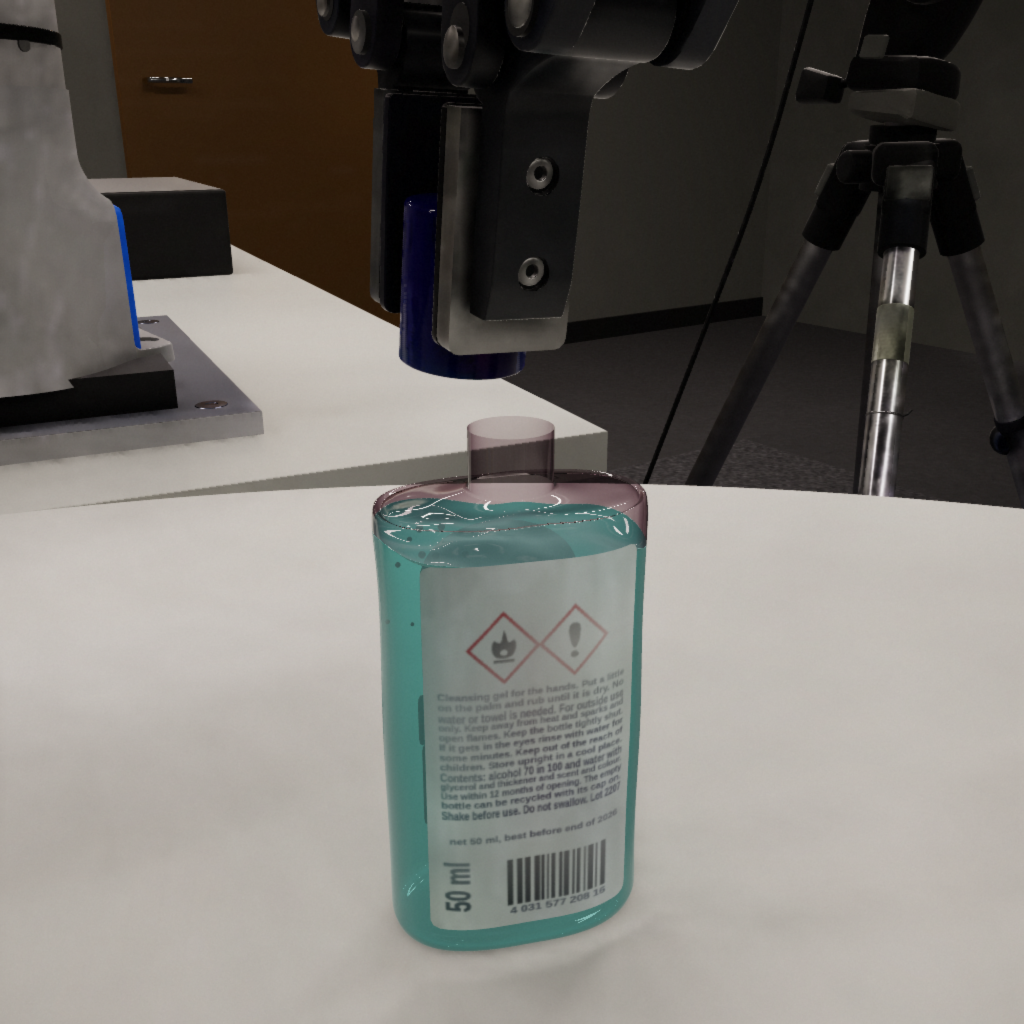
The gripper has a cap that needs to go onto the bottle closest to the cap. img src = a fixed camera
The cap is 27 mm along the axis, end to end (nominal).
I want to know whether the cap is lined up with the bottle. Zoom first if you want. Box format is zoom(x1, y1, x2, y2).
zoom(360, 170, 710, 520)
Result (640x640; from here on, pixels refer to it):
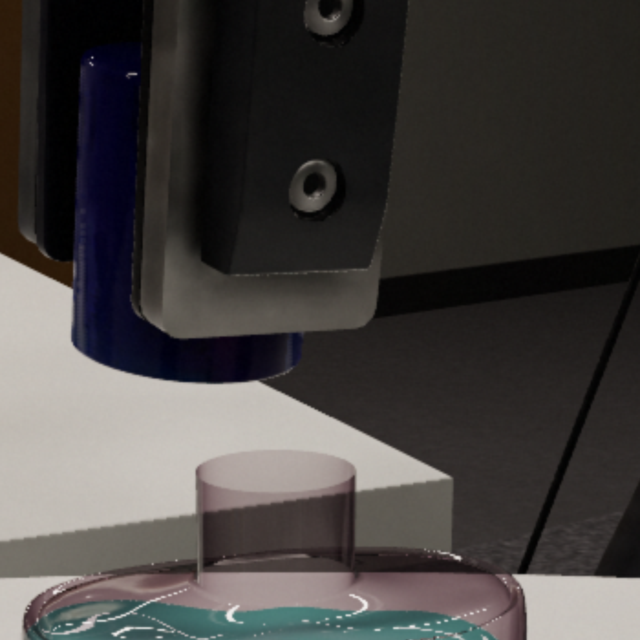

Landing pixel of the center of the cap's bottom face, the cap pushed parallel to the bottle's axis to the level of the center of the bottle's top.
(191, 549)

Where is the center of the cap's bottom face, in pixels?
(186, 348)

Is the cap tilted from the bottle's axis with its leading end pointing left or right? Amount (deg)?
Left, 6°

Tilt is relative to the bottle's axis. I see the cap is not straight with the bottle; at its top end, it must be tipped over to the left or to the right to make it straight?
It must be tipped to the left.

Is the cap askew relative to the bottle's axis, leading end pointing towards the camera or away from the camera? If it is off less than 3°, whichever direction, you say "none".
Away

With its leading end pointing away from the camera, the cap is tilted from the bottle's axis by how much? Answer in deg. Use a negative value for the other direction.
5

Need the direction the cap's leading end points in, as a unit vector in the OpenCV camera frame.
[-0.10, 0.90, 0.42]

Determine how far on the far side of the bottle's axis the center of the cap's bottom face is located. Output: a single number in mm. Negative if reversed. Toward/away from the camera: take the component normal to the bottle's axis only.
9

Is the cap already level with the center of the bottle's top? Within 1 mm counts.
No

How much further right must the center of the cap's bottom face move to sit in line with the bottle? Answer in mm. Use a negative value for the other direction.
8

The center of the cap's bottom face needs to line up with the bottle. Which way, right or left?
Right

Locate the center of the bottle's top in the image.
(278, 577)

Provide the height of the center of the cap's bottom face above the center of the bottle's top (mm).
20 mm
